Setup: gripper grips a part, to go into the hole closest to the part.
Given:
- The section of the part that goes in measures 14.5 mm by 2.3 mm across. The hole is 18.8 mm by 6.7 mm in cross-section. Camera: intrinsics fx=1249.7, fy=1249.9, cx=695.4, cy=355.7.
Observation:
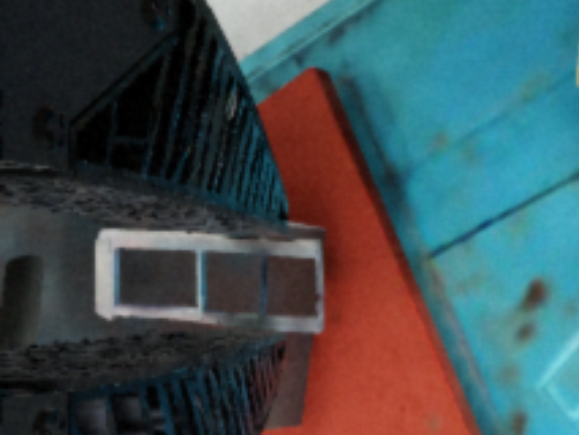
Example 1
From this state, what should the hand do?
Swing the part's rear end 9° toward the bottom of the picture and 19° to the near side, pivoting on its leading end. Move the part 9 mm toward the bottom of the picture and 7 mm to the near side. Then push it straight in.

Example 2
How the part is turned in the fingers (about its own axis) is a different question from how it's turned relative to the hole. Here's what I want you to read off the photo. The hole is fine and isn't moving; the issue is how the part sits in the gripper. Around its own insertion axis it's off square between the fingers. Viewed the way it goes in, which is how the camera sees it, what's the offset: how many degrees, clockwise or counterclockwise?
4 degrees counterclockwise

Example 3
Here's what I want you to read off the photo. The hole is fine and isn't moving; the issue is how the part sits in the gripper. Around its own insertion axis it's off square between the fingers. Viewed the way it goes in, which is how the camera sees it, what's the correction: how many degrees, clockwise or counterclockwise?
4 degrees clockwise

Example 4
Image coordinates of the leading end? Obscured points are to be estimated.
[97, 272]

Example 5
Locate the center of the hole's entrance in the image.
[20, 314]

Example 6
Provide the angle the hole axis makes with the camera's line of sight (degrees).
38°

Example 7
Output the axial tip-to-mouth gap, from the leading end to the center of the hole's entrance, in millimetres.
6 mm

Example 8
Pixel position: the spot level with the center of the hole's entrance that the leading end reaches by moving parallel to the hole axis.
[72, 266]
